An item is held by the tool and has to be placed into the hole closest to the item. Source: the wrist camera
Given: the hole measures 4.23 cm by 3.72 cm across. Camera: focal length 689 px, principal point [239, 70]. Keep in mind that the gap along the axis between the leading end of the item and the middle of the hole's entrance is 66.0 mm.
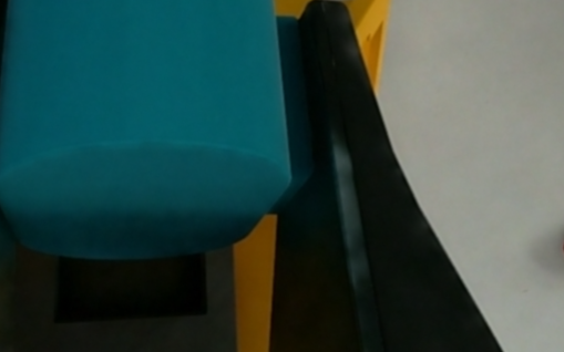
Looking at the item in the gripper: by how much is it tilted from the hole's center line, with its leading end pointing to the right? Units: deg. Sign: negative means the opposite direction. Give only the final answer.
0
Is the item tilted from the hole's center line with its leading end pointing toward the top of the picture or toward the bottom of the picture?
down
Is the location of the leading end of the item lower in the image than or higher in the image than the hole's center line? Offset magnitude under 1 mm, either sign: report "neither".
higher
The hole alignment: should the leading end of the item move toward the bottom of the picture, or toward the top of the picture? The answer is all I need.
down
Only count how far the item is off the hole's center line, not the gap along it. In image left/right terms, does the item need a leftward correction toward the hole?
No
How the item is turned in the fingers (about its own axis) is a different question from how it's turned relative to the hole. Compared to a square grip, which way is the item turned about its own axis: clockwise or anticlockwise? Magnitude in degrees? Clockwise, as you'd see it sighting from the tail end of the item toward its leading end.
anticlockwise, 1 deg
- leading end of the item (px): [133, 178]
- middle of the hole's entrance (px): [131, 250]
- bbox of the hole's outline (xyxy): [53, 182, 207, 323]
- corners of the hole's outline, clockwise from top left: [56, 186], [203, 182], [207, 314], [53, 323]
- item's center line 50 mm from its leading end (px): [146, 67]
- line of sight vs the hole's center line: 1 deg
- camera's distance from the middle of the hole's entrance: 20.6 cm
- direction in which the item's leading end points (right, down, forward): [-0.17, 0.44, 0.88]
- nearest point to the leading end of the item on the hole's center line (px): [137, 246]
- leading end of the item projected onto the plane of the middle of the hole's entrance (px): [129, 203]
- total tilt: 11 deg
